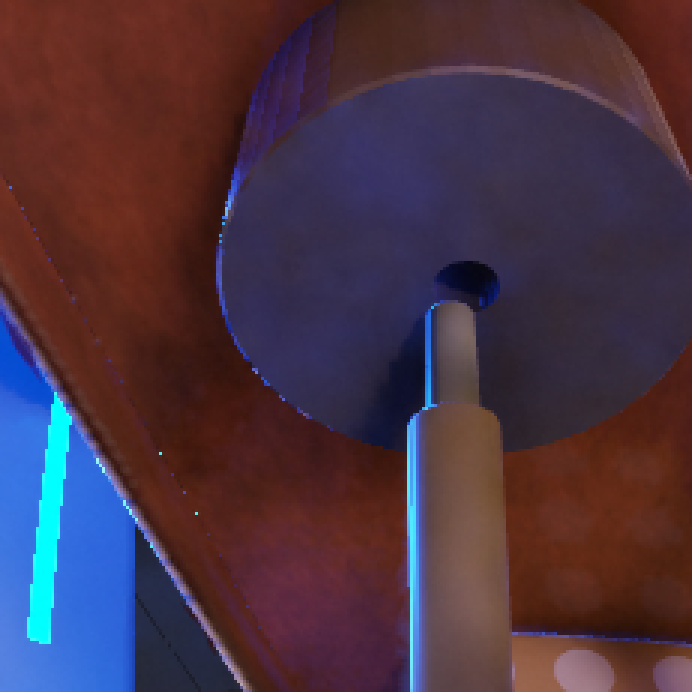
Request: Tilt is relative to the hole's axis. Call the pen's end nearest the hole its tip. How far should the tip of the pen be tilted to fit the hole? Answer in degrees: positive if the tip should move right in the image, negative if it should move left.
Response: -2°

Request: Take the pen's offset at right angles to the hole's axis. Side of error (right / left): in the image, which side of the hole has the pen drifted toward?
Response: Left

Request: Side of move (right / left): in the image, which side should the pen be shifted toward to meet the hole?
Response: Right

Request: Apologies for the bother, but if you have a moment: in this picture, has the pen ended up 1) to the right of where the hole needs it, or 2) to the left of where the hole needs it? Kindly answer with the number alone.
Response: 2

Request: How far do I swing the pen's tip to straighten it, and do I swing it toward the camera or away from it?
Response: 15°, away from the camera

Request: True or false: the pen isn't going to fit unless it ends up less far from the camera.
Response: True
